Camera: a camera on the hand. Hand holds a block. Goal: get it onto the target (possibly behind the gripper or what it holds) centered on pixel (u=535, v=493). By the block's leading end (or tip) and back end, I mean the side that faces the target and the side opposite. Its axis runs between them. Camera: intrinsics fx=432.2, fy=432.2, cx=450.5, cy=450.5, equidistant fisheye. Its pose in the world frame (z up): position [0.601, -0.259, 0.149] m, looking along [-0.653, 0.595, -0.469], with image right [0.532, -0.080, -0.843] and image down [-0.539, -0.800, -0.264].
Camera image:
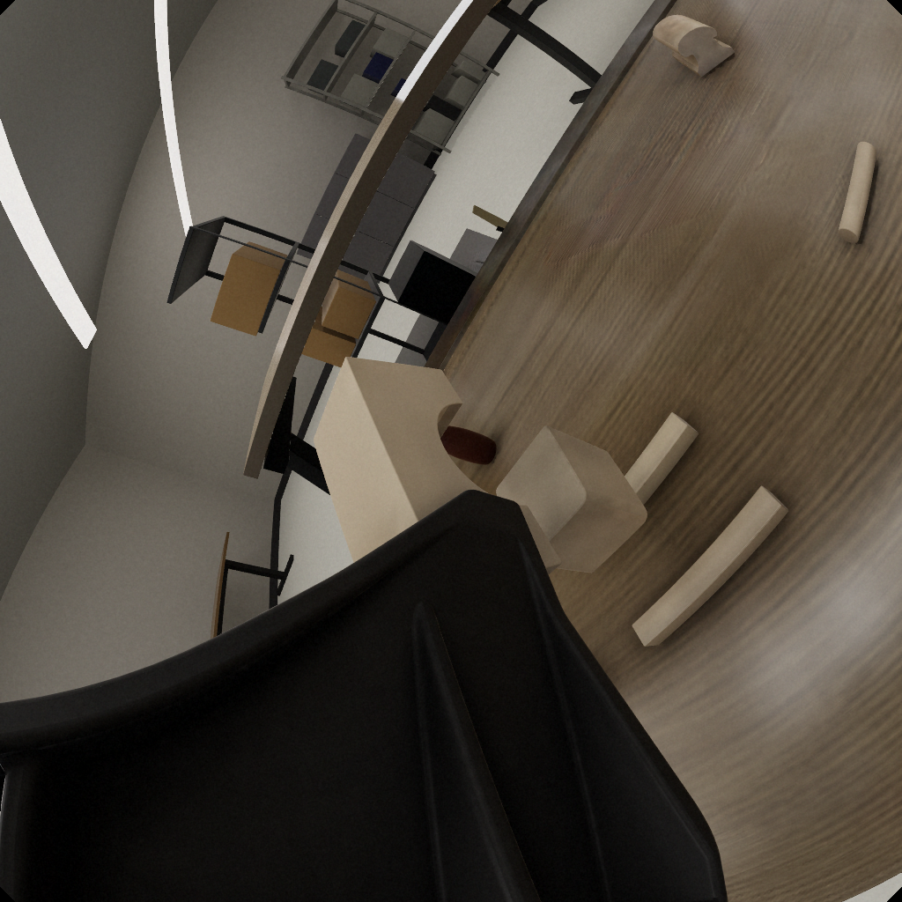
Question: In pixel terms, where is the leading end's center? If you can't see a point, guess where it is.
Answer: (465, 490)
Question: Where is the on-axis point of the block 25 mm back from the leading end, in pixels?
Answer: (377, 495)
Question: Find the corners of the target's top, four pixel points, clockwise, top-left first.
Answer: (545, 423), (589, 497), (523, 566), (493, 489)
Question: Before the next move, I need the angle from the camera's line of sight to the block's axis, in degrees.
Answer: 50°
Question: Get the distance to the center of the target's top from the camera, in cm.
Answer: 12.3 cm
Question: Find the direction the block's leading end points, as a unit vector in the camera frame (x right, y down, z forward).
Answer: [0.79, 0.01, 0.62]
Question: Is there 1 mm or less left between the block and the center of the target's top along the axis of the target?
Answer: No
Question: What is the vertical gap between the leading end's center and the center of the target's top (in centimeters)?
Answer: 2.3 cm
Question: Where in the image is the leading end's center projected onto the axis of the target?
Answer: (469, 474)
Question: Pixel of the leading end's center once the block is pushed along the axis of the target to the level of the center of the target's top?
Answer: (531, 507)
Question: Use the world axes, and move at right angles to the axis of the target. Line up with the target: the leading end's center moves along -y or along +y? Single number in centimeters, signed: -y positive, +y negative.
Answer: -0.3
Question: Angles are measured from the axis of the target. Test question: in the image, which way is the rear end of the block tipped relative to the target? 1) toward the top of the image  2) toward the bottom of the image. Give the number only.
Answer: 2
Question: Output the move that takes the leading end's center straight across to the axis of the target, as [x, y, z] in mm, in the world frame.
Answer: [2.5, 3.4, 0.0]
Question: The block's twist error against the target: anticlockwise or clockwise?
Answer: The twist error is clockwise.
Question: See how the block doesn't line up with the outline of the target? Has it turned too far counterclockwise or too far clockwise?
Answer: clockwise
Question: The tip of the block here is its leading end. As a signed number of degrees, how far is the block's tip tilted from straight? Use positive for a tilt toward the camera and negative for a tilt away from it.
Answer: -10°
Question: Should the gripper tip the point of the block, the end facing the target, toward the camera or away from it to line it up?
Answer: Toward the camera
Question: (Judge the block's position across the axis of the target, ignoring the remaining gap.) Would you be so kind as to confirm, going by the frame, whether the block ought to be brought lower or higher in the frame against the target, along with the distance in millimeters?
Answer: Higher, 4 mm
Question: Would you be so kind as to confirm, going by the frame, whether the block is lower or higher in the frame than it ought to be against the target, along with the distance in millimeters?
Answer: Lower, 4 mm
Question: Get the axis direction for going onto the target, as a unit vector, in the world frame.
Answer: [0.00, 0.00, -1.00]
